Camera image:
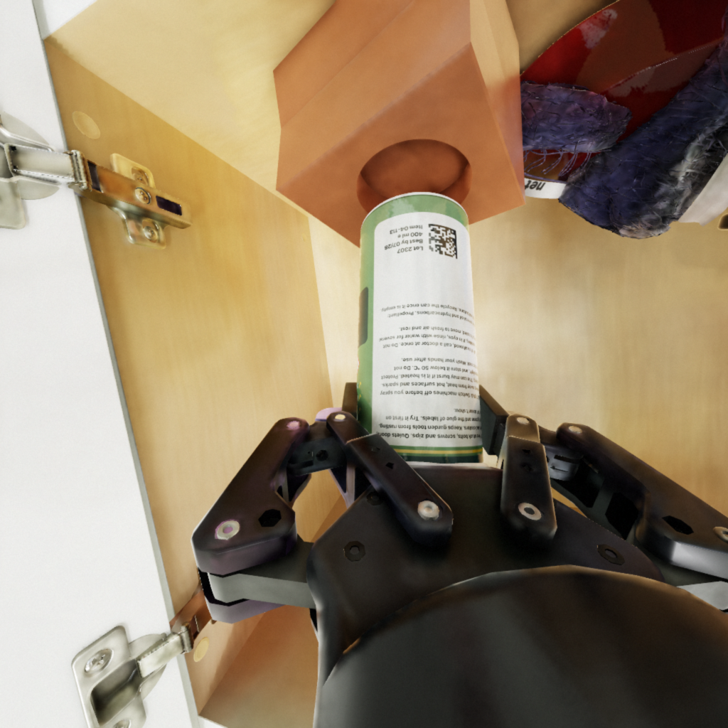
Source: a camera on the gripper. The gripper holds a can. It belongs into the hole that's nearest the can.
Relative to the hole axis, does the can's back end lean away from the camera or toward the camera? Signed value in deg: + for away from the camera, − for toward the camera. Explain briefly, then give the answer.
If it were straight, the can would be seen about 57° from end-on
It's seen about 54° from end-on
Its back end leans 57 - 54 = 3° toward the camera, so its leading end points away from the camera
So: -3

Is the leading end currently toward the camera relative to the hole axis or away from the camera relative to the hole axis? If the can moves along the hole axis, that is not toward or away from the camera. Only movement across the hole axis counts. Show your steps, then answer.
Leading end at (412, 231), hole at (412, 191)
Gap along the axis ≈ 20.9 mm
Pushed straight in, it lands at (413, 200)
Its miss has a component of 9.5 px away from the camera
Scale that way ≈ 1.18 px/mm
Offset = 9.5 / 1.18 = 8.1 mm
So: away

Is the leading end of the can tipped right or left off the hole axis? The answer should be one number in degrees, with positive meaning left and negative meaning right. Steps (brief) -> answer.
Leading end at (412, 231)
50 mm back along its center line: (414, 306)
If it were straight, that would be at (412, 308)
The difference has a component of 2.0 px right
At about 1.72 px/mm, that's 2.0 / 1.72 = 1.2 mm
Its back end leans asin(1.2 / 50) = 1° that way, so its leading end points left
So: 1

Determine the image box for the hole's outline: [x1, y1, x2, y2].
[356, 139, 472, 225]

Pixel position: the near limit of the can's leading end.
(413, 190)

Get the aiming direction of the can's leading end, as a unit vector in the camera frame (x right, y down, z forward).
[0.02, -0.98, 0.20]

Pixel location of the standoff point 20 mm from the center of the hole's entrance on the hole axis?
(412, 221)

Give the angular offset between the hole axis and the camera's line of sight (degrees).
51°
